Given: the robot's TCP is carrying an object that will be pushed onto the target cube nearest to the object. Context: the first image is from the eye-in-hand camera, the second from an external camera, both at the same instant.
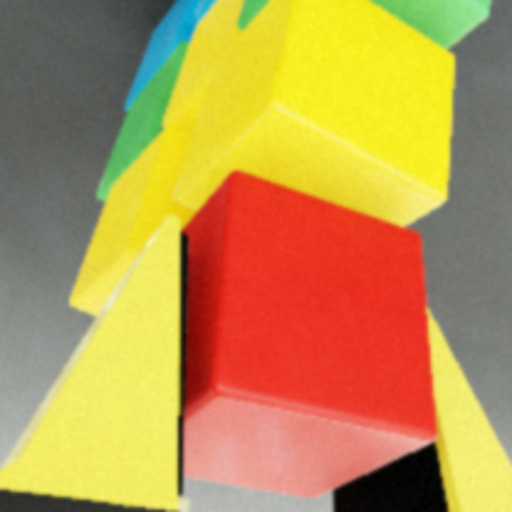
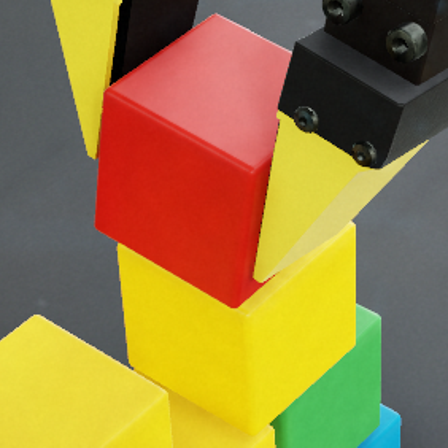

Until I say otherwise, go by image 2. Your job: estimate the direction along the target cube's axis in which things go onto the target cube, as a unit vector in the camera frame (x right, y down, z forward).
[0.02, 0.76, 0.64]
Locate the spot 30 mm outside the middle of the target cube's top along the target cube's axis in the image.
(229, 94)
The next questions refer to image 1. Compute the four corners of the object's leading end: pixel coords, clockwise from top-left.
(233, 163), (423, 230), (317, 313), (147, 266)
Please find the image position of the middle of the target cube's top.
(304, 202)
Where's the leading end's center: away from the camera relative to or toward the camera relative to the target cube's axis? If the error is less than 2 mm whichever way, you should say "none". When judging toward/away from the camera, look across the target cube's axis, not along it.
Away
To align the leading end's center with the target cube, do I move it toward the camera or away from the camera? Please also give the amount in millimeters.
Toward, 5 mm
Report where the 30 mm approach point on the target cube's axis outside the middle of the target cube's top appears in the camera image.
(266, 400)
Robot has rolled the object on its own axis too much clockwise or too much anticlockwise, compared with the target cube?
anticlockwise
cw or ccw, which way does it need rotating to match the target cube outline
cw
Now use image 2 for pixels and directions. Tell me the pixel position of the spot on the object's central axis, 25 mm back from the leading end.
(230, 110)
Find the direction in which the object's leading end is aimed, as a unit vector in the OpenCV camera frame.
[-0.11, 0.76, 0.64]
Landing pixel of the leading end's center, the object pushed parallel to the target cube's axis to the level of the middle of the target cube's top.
(217, 250)
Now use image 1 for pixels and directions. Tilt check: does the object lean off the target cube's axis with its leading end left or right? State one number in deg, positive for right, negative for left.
-8
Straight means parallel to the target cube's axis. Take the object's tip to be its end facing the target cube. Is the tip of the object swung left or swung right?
It's swung left.
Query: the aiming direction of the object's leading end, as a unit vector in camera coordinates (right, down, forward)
[0.00, -0.79, 0.62]
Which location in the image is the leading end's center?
(280, 249)
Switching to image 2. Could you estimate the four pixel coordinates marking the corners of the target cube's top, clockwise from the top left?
(112, 243), (226, 155), (359, 222), (247, 317)
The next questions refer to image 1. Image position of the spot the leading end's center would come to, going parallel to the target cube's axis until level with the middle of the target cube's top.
(287, 218)
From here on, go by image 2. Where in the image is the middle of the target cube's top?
(236, 232)
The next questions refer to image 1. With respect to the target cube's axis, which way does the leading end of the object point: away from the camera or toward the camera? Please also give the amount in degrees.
Away, 1 deg
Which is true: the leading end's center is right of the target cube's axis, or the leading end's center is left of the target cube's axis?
Left
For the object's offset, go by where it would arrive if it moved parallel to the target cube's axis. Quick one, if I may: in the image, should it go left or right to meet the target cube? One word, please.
right
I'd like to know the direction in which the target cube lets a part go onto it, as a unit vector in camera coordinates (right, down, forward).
[0.14, -0.78, 0.61]
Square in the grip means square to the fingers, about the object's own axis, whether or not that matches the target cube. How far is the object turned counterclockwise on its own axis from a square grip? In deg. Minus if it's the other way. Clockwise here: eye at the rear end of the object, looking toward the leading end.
+2
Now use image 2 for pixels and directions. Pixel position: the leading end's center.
(216, 226)
